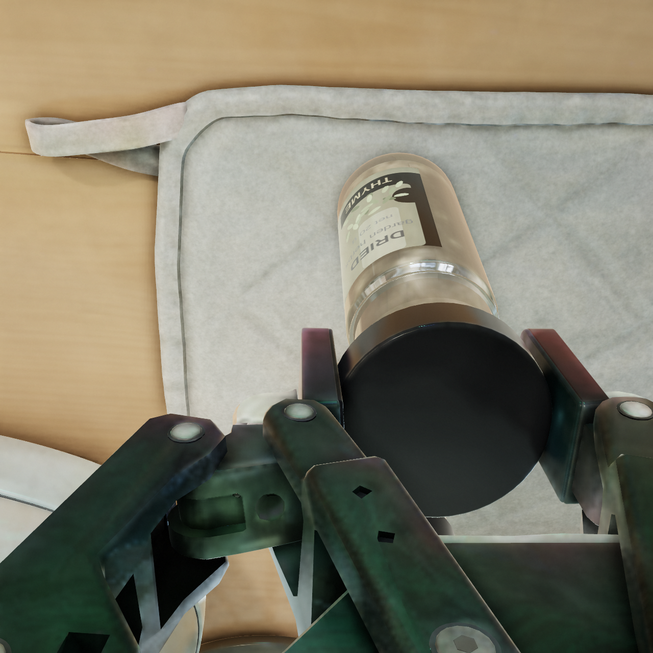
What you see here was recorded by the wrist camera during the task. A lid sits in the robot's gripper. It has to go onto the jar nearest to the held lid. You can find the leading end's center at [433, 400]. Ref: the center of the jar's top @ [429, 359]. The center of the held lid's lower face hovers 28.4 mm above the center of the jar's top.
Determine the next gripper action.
Swing the lid's back end 4° left and 11° farther from the camera, pivoting on its leading end. Move the lid 11.1 mm farther from the camera. Then slide it straight on.

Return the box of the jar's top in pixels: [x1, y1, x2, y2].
[356, 297, 502, 415]

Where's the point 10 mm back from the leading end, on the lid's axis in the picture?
[442, 424]

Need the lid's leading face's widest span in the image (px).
211 px

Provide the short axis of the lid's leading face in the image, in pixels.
185 px

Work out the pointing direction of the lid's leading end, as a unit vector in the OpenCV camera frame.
[-0.03, -0.37, 0.93]

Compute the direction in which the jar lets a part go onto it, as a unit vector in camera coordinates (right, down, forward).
[-0.02, -0.56, 0.83]

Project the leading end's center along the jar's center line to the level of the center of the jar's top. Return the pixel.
[417, 323]
